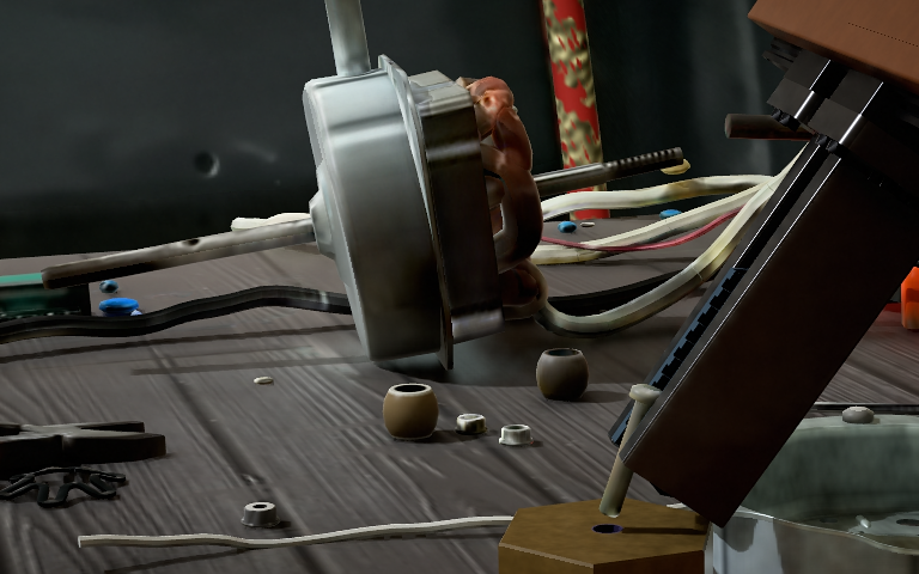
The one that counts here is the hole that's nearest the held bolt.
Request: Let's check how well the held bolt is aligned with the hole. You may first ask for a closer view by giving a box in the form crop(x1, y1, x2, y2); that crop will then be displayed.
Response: crop(460, 324, 710, 574)
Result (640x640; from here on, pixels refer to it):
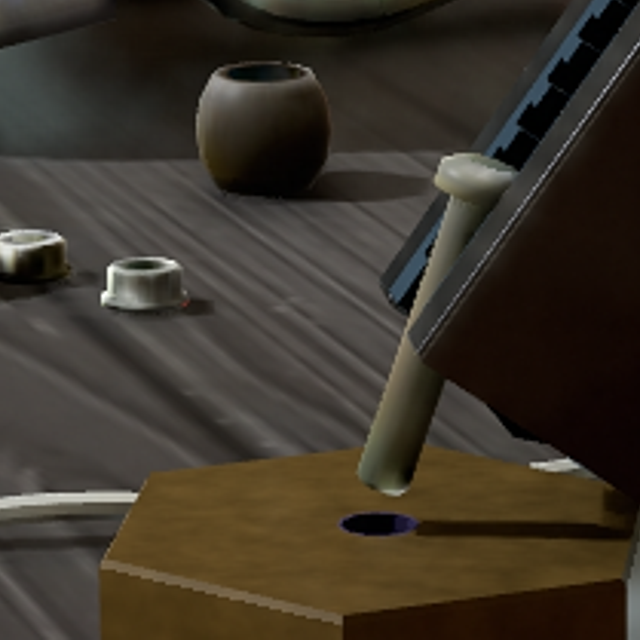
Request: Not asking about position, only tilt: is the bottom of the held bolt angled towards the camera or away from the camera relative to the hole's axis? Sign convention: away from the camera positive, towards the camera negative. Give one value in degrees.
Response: -2
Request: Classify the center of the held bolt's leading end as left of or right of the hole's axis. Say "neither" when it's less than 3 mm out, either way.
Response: neither
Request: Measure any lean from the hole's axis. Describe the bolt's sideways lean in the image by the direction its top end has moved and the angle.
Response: Right, 19°
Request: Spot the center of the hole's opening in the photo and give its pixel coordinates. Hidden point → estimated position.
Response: (378, 524)
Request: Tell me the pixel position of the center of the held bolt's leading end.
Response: (380, 487)
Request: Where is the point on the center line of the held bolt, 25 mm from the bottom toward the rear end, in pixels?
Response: (486, 176)
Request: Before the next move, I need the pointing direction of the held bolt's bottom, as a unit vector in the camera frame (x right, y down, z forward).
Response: [-0.30, 0.94, 0.16]
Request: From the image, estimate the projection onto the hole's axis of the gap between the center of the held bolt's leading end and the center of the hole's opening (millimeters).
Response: 3.0 mm
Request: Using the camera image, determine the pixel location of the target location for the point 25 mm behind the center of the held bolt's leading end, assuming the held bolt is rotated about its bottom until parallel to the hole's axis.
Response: (378, 162)
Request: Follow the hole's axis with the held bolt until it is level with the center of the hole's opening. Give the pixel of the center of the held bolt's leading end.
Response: (380, 525)
